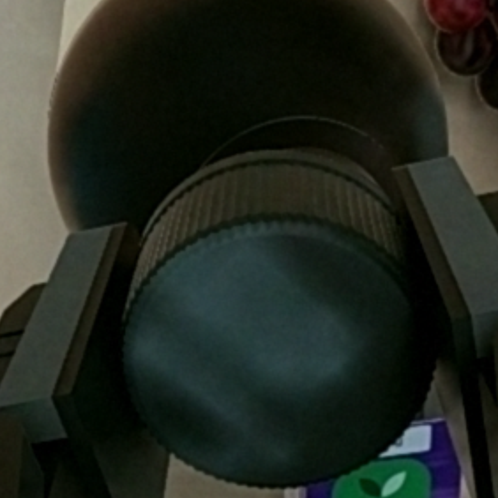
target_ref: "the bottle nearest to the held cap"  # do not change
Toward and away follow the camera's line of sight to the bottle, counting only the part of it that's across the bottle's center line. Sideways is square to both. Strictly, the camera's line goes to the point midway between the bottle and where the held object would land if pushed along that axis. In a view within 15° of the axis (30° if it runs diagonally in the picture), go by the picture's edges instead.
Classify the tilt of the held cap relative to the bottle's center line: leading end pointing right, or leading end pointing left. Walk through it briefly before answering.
Leading end at (277, 286)
10 mm back along its center line: (278, 330)
If it were straight, that would be at (296, 327)
The difference has a component of 16.7 px left
At about 10.0 px/mm, that's 16.7 / 10.0 = 1.7 mm
Its rear end leans asin(1.7 / 10) = 10° that way, so its leading end points right
Final answer: Right
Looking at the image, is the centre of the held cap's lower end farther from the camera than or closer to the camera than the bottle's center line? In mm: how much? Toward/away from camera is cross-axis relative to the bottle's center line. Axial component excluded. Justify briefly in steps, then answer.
Leading end at (277, 286), bottle at (298, 240)
Gap along the axis ≈ 20.7 mm
Pushed straight on, it lands at (248, 219)
Its miss has a component of 40.6 px closer to the camera
Scale that way ≈ 7.15 px/mm
Offset = 40.6 / 7.15 = 5.7 mm
Final answer: 5.7 mm closer
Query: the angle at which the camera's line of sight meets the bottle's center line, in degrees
25
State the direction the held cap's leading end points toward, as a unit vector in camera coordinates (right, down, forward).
[-0.05, -0.49, 0.87]
